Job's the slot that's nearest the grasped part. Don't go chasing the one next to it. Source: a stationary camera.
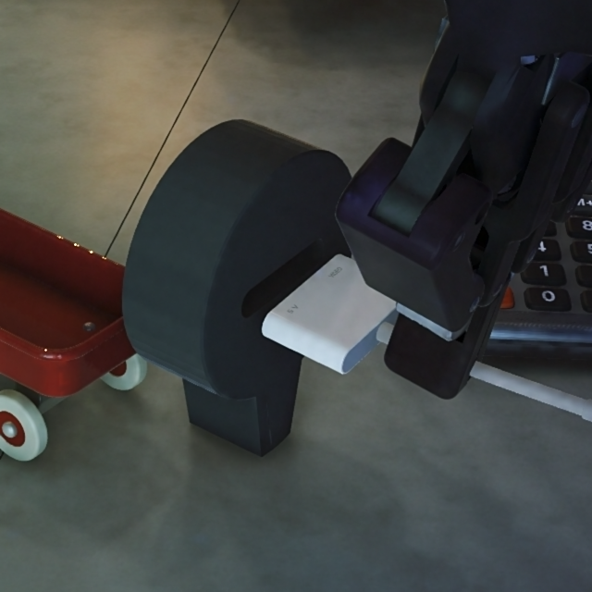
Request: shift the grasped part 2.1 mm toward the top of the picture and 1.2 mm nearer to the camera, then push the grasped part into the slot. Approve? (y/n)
No. Roll the grasped part 4° clockwise, as seen from its back end. Then make that move, and guide it straight in.

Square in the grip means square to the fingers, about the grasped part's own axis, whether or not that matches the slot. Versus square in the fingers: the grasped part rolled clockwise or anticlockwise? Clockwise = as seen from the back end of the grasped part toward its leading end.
anticlockwise

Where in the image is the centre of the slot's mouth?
[283, 277]

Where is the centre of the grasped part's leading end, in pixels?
[302, 294]

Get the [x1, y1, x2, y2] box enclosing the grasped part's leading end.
[261, 249, 342, 340]

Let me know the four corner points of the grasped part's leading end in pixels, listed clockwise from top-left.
[262, 317], [342, 249], [341, 271], [261, 340]

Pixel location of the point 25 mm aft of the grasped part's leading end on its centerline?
[378, 329]

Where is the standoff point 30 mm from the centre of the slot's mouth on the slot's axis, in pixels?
[374, 316]

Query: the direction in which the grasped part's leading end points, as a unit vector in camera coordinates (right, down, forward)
[-0.81, -0.38, 0.45]

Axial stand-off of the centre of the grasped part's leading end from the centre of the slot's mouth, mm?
6.9 mm

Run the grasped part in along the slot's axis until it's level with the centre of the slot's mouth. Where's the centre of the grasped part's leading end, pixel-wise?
[282, 285]

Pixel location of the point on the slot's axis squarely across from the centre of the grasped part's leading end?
[304, 286]
